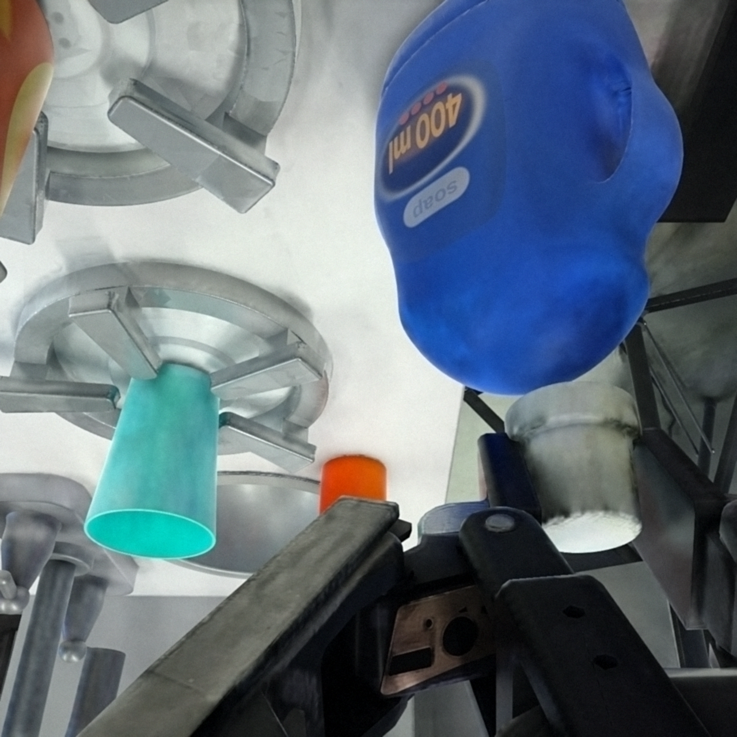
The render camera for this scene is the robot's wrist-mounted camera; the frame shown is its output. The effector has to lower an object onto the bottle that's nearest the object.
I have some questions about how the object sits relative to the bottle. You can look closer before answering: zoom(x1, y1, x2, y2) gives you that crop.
zoom(410, 270, 720, 580)
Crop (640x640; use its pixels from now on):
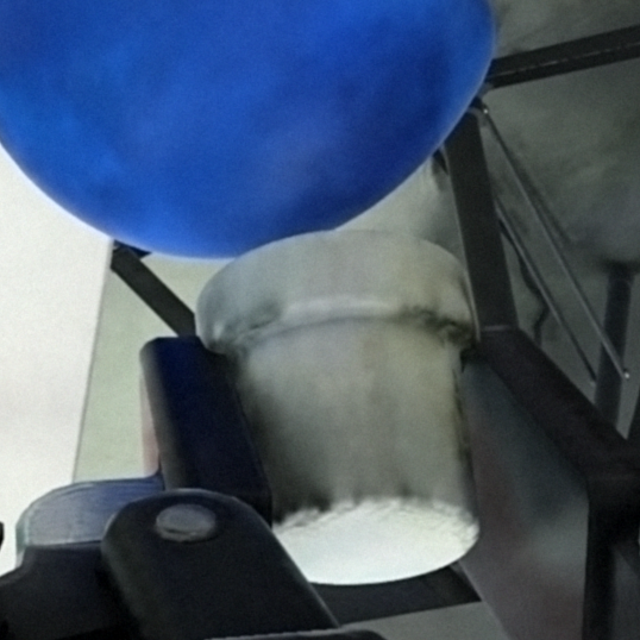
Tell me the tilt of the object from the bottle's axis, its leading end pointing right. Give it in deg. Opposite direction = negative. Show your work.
Leading end at (329, 298)
20 mm back along its center line: (358, 494)
If it were straight, that would be at (356, 493)
The difference has a component of 1.1 px right
At about 11.62 px/mm, that's 1.1 / 11.62 = 0.1 mm
Its back end leans asin(0.1 / 20) = 0° that way
Final answer: 0
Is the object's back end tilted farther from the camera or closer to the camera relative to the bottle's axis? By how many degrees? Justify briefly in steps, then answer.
If it were straight, the object would be seen about 60° from end-on
It's seen about 61° from end-on
Its back end leans 61 - 60 = 1° farther from the camera, so its leading end points closer to the camera
Final answer: farther, 1°
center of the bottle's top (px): (264, 218)
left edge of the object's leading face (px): (195, 313)
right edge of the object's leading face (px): (468, 282)
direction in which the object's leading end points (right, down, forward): [0.01, -0.84, 0.55]
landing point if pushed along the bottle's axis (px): (317, 212)
